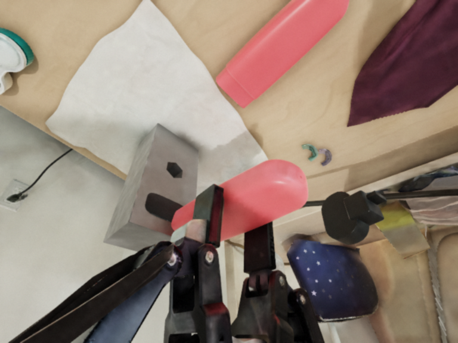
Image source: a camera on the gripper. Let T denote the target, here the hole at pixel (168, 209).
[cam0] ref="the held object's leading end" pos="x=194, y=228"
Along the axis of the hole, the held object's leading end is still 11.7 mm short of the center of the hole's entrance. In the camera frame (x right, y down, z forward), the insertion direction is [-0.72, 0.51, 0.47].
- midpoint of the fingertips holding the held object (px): x=235, y=204
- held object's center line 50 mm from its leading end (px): x=232, y=209
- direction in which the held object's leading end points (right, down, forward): [-0.63, 0.43, 0.64]
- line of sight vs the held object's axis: 34°
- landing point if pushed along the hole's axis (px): x=186, y=233
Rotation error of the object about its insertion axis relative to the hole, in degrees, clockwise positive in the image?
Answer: +7
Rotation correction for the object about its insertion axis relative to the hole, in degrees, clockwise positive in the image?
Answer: -7
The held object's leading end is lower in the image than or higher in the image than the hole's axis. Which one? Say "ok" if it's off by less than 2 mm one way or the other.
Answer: lower
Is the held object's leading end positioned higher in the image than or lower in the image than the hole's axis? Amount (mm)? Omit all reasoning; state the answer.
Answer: lower, 25 mm
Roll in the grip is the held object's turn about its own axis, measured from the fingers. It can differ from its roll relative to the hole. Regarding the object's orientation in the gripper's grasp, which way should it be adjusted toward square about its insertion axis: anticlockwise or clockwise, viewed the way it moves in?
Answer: Anticlockwise
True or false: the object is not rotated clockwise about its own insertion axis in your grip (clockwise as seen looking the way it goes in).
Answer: False
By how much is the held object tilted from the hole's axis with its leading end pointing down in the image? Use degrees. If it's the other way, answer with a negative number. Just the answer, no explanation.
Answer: -1
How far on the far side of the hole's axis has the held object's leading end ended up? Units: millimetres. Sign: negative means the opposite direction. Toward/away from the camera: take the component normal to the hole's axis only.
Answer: 3
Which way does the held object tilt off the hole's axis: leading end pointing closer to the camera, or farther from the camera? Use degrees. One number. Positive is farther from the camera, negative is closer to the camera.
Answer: 12
